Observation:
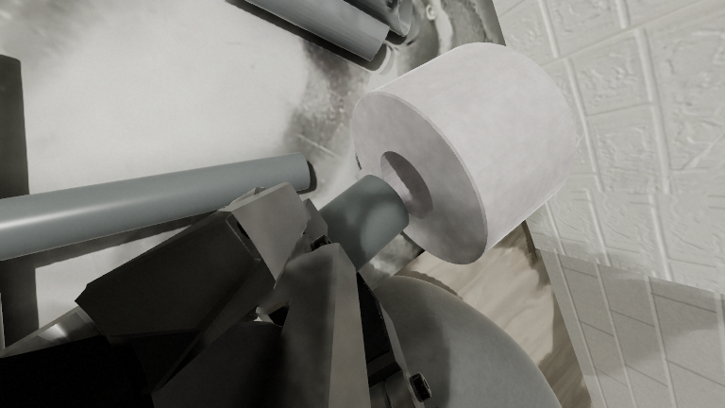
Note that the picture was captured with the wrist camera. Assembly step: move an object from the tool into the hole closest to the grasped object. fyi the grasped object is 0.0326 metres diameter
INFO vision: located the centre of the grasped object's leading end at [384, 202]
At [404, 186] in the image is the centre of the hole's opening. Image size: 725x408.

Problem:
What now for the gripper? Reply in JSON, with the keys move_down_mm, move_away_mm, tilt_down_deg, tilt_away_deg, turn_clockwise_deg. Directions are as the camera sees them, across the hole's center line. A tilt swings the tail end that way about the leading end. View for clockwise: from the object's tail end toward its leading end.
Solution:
{"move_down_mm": -0.8, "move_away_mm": -14.4, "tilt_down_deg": -5, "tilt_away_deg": 6, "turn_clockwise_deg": 0}
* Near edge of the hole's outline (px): [420, 175]
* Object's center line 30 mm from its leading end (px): [338, 240]
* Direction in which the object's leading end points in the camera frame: [0.73, -0.58, 0.37]
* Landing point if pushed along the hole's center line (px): [395, 194]
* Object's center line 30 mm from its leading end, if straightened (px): [334, 235]
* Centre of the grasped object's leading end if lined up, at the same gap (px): [392, 194]
